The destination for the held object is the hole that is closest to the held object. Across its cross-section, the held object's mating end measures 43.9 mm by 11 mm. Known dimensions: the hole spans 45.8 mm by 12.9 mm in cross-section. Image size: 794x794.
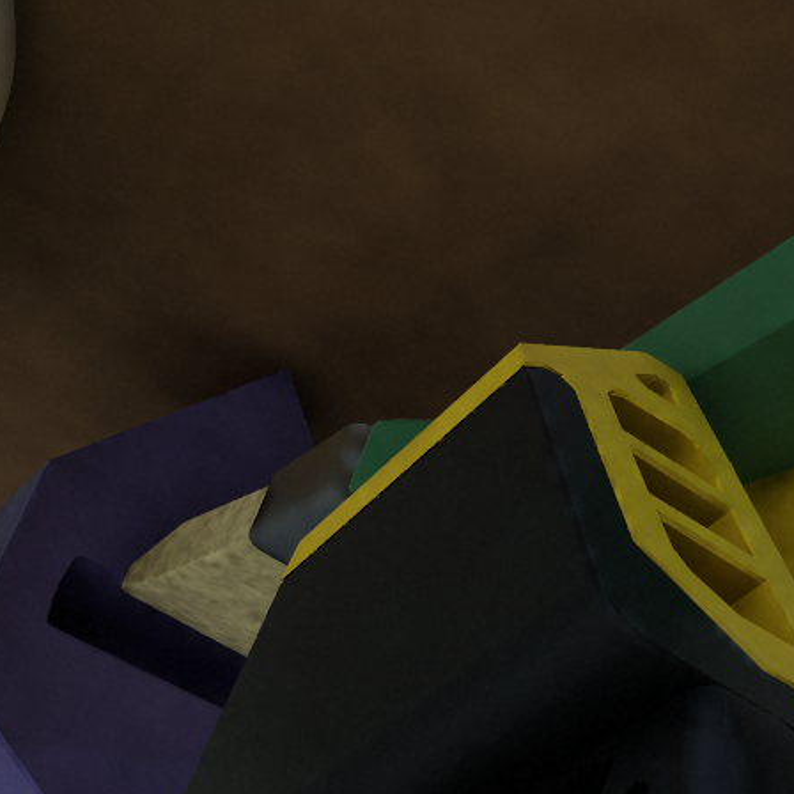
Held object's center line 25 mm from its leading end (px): [303, 604]
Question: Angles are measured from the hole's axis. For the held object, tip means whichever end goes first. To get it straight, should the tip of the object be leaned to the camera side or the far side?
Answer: Lean it 3° to the camera side.
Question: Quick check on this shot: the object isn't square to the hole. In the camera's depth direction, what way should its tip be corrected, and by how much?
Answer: Toward the camera, 3°
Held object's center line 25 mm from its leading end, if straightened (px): [307, 594]
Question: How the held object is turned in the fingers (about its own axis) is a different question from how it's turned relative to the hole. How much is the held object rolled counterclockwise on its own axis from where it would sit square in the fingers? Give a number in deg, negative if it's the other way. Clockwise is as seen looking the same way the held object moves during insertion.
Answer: -2
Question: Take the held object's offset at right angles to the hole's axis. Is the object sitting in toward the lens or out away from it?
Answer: out
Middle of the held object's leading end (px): [237, 636]
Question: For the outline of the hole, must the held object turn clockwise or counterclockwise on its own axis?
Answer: Counterclockwise
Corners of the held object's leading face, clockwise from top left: [131, 560], [350, 680], [340, 709], [117, 589]
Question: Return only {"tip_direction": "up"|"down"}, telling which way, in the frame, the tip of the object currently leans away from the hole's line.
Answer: {"tip_direction": "up"}
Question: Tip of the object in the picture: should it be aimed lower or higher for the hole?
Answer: lower
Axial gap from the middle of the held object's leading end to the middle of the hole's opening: 3.1 mm
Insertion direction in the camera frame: [-0.56, 0.43, 0.71]
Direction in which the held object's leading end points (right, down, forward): [-0.54, 0.38, 0.75]
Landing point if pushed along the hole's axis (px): [229, 641]
